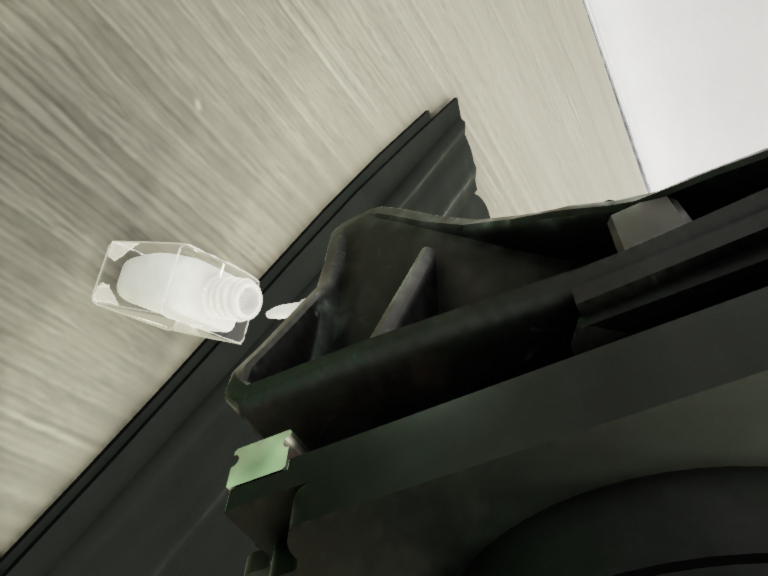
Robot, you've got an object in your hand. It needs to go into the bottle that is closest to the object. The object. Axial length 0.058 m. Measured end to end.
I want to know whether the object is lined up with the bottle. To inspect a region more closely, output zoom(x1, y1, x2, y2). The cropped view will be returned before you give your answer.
zoom(200, 280, 300, 380)
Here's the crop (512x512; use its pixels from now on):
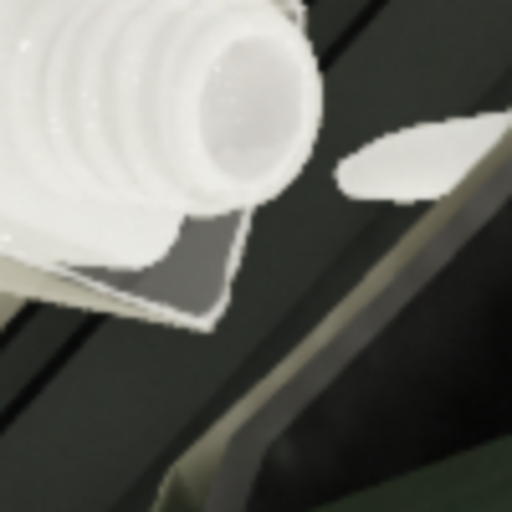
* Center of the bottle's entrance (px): (254, 107)
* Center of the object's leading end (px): (352, 177)
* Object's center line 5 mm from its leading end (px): (426, 161)
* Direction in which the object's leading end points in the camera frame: [-0.84, 0.18, 0.52]
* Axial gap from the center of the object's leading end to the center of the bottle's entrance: 4.3 mm
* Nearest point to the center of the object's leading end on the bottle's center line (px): (315, 115)
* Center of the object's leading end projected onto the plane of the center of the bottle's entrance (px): (291, 169)
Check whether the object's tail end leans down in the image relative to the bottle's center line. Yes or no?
No
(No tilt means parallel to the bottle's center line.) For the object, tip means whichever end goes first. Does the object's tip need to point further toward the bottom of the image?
No
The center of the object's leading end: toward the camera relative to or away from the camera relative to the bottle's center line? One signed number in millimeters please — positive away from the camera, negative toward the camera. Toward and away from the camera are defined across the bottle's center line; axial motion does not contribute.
3.3
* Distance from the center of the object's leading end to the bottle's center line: 4.4 mm
